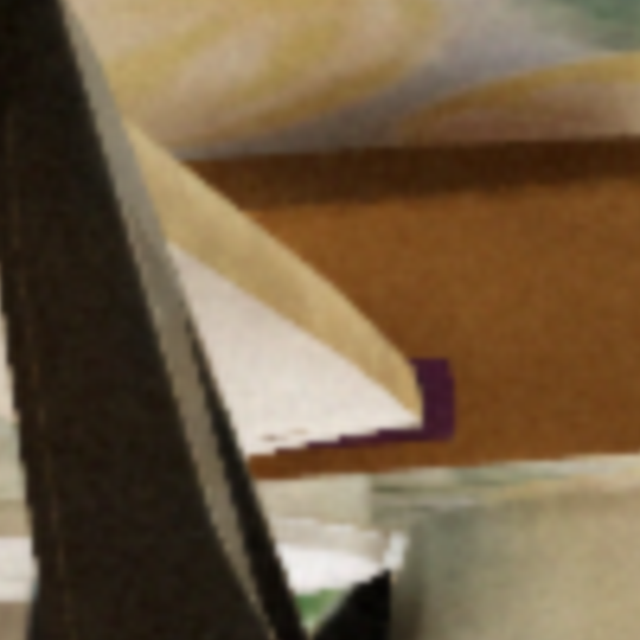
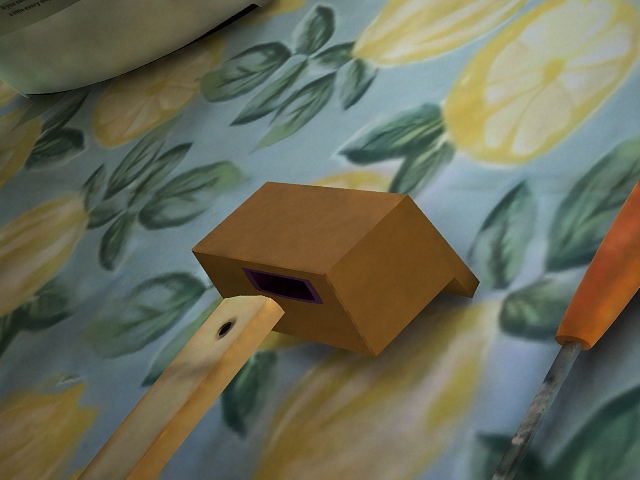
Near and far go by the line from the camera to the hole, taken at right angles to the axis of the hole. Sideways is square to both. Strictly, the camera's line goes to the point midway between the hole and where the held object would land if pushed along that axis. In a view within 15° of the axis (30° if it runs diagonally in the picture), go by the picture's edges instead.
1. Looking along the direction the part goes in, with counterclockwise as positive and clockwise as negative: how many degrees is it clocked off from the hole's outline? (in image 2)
7.4°
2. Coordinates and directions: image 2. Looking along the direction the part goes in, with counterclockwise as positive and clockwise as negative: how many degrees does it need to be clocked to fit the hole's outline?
-7.4°
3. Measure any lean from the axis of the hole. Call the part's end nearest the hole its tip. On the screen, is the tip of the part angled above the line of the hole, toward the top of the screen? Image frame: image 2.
Yes
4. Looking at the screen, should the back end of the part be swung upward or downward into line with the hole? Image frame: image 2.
upward
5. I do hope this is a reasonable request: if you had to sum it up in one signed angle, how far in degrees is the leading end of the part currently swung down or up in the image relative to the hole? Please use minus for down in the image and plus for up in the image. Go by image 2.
+7.5°
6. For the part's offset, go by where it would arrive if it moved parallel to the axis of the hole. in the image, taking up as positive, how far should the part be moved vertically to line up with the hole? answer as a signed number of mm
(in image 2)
-1.6 mm
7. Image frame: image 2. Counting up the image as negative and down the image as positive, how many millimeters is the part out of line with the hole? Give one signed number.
-1.6 mm
